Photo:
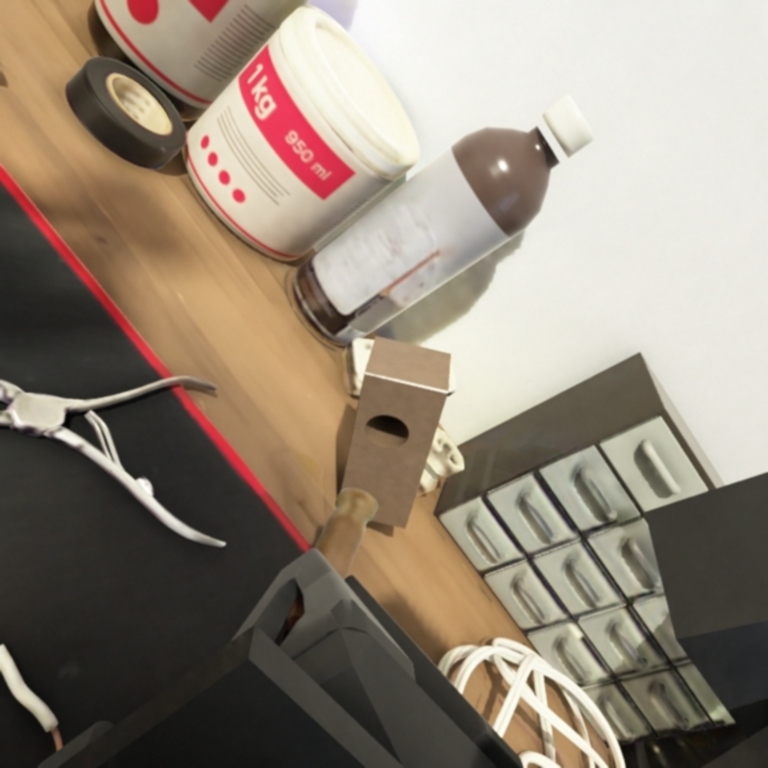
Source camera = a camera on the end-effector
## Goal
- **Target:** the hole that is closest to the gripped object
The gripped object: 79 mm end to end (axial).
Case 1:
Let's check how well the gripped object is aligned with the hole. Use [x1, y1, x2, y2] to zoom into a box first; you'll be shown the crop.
[280, 320, 530, 570]
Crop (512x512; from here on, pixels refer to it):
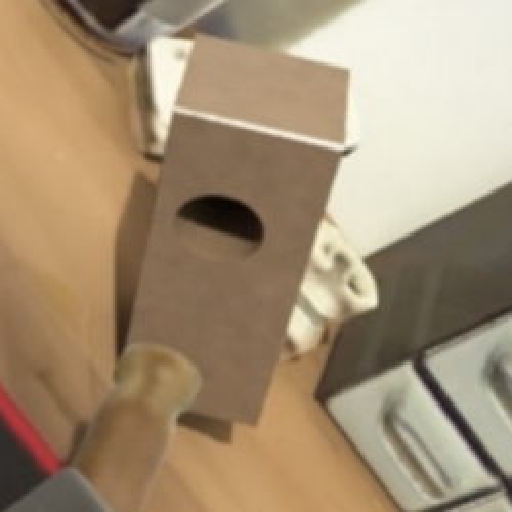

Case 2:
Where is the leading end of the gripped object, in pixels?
[162, 366]

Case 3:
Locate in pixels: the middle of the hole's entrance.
[218, 229]

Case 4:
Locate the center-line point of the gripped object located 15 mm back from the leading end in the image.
[135, 431]

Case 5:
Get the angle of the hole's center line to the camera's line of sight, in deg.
39°

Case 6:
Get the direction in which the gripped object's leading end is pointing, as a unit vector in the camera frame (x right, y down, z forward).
[0.28, -0.57, 0.77]

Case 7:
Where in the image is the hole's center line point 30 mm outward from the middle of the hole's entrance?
[199, 321]

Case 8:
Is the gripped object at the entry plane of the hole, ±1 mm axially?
No

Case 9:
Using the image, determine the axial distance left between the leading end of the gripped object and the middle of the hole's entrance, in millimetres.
50.9 mm

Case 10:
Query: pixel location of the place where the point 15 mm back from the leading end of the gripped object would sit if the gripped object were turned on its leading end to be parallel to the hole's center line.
[147, 430]

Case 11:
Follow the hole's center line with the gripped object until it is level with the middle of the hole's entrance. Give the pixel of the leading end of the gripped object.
[202, 199]

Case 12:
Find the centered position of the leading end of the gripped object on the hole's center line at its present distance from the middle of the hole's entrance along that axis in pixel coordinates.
[182, 399]

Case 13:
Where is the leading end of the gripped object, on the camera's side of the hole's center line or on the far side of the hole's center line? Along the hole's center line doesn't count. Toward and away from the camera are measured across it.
Camera's side

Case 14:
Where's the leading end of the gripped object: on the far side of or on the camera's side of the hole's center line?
Camera's side

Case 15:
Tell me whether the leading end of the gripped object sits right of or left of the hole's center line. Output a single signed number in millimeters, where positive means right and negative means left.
-5.0

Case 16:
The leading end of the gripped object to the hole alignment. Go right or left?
Right

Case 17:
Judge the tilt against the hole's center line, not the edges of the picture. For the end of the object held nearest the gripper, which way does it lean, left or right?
left

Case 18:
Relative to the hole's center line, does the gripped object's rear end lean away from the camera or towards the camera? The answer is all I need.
Away
